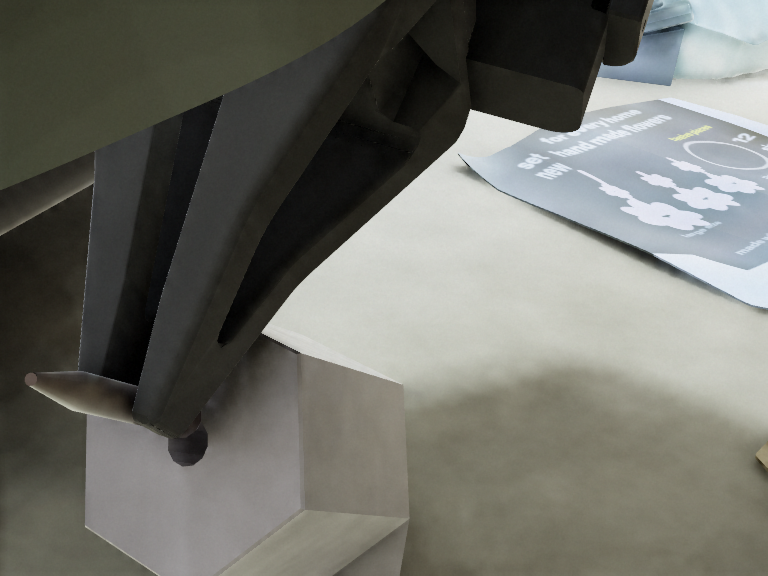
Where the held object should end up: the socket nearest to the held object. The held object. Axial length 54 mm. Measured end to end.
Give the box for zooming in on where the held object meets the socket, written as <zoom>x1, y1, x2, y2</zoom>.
<zoom>0, 266, 310, 576</zoom>
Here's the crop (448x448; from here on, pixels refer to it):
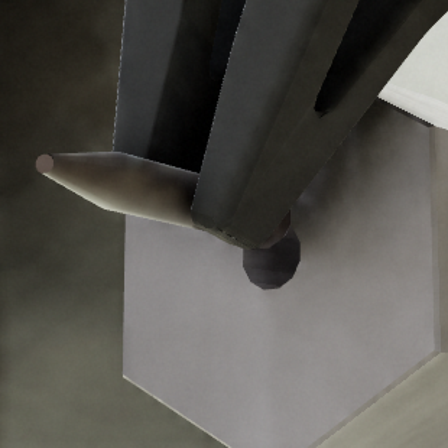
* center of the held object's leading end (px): (266, 218)
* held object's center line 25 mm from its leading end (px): (180, 196)
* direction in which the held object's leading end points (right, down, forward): [0.18, 0.19, 0.97]
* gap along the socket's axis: 3.3 mm
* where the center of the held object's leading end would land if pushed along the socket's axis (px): (283, 221)
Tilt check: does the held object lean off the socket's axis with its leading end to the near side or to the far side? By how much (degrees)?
16.0 degrees to the far side
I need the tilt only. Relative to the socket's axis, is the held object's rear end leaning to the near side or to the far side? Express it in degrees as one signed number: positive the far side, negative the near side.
-16.0
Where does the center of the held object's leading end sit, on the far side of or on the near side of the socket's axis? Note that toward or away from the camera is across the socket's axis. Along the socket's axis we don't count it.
near side
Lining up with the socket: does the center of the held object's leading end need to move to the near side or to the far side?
far side
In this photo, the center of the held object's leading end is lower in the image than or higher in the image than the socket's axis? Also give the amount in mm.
3.9 mm higher
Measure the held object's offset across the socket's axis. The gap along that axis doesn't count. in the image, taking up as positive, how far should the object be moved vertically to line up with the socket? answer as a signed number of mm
-3.9 mm
